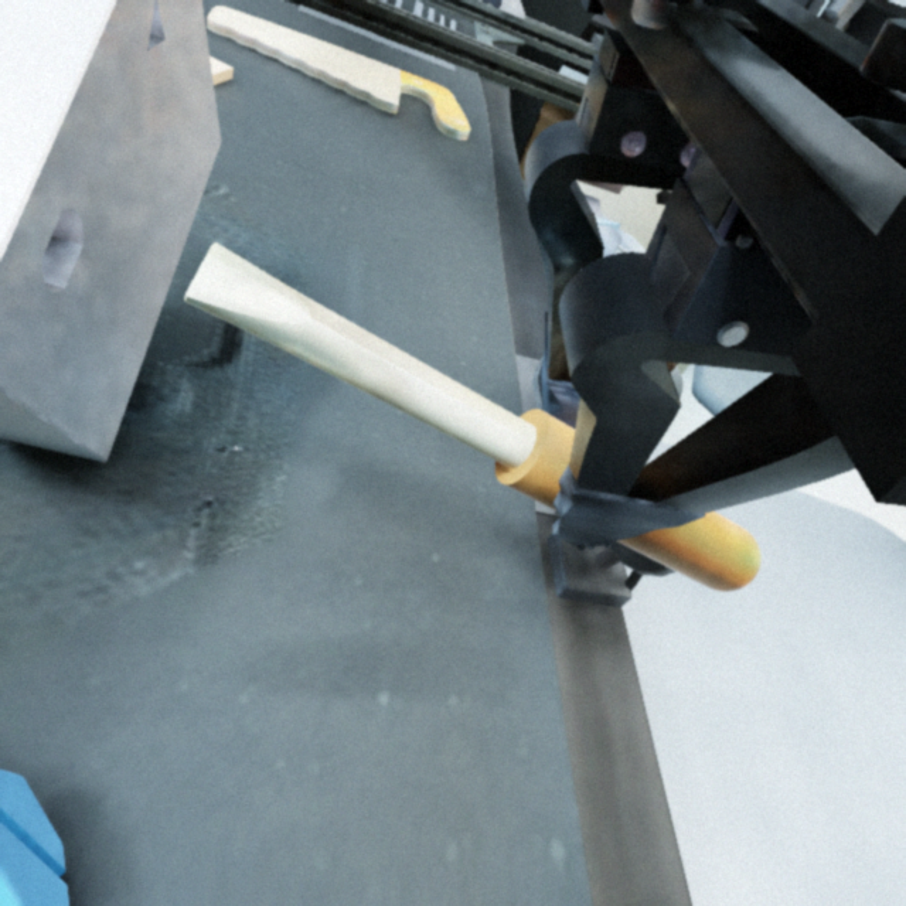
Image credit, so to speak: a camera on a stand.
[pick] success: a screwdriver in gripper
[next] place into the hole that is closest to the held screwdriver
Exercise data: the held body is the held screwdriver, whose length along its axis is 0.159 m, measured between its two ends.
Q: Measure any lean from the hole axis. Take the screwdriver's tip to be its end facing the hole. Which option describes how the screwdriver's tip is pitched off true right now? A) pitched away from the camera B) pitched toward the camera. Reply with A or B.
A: B
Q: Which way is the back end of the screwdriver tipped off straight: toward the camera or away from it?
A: The back end is tipped away from the camera.
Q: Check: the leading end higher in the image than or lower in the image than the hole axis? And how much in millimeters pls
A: 3.6 mm higher
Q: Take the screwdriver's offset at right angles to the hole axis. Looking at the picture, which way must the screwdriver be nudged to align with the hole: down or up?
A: Down
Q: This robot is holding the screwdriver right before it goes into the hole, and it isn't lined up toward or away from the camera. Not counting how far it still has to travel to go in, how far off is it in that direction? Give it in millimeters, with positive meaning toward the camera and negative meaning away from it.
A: +2.8 mm
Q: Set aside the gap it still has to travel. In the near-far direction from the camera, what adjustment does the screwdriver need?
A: Move it farther from the camera.
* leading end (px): (198, 270)
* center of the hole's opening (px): (64, 251)
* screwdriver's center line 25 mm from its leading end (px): (321, 337)
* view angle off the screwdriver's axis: 86°
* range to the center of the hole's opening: 13.5 cm
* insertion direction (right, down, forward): [-0.94, -0.25, -0.21]
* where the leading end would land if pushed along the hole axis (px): (60, 228)
